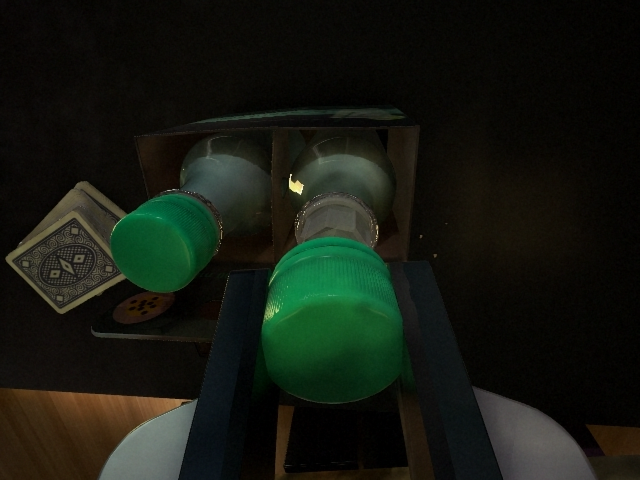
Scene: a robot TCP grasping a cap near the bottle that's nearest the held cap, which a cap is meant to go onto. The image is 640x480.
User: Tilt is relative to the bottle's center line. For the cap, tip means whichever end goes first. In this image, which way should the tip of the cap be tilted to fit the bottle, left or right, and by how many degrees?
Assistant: Right, 6 degrees
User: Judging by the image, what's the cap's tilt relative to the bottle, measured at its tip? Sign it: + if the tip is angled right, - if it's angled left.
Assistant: -6°
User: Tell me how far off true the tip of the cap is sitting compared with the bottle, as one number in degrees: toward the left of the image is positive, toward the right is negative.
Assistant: 6°
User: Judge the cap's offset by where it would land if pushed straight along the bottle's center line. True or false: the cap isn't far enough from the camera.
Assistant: True
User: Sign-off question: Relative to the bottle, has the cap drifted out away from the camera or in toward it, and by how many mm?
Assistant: In toward the camera, 4 mm
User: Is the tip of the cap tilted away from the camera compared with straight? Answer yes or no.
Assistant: no
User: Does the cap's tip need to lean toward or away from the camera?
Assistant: It needs to lean away from the camera.
